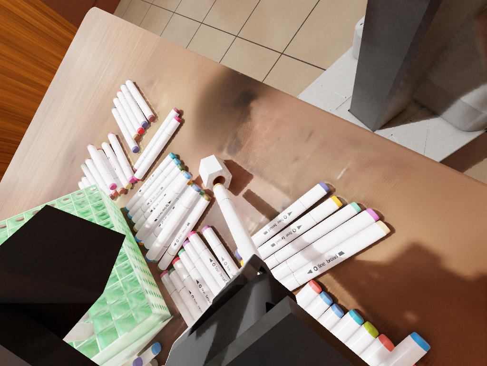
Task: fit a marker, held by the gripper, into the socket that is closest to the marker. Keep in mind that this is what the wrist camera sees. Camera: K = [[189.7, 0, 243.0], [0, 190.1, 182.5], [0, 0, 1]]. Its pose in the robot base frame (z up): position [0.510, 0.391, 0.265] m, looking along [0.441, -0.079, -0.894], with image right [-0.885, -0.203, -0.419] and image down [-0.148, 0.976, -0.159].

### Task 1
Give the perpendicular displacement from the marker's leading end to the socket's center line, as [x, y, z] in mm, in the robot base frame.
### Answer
[-3.3, -5.5, 0.7]
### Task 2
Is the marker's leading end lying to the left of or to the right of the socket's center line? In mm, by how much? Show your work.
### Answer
Leading end at (217, 187), socket at (219, 181)
Gap along the axis ≈ 5.0 mm
Pushed straight in, it lands at (216, 185)
Its miss has a component of 3.9 px to the left
Scale that way ≈ 0.73 px/mm
Offset = 3.9 / 0.73 = 5.3 mm
Final answer: Left, 5.3 mm
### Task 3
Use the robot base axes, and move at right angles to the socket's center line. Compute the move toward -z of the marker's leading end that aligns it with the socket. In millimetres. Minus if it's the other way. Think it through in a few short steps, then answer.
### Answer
Move to the right ≈ 5.4 mm, along [-0.66, -0.64, -0.40]
Move further from the camera ≈ -3.6 mm, along [-0.07, 0.58, -0.81]
z: 5.4 × -0.4 + -3.6 × -0.81 = 0.8 mm
Final answer: -0.8
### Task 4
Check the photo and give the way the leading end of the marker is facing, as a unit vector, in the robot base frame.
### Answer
[0.74, -0.51, -0.43]
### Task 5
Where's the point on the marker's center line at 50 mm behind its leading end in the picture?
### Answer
(229, 210)
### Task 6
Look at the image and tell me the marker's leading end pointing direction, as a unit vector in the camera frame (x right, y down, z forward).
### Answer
[-0.37, -0.54, 0.75]
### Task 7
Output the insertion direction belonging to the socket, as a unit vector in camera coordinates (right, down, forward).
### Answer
[-0.38, -0.53, 0.76]
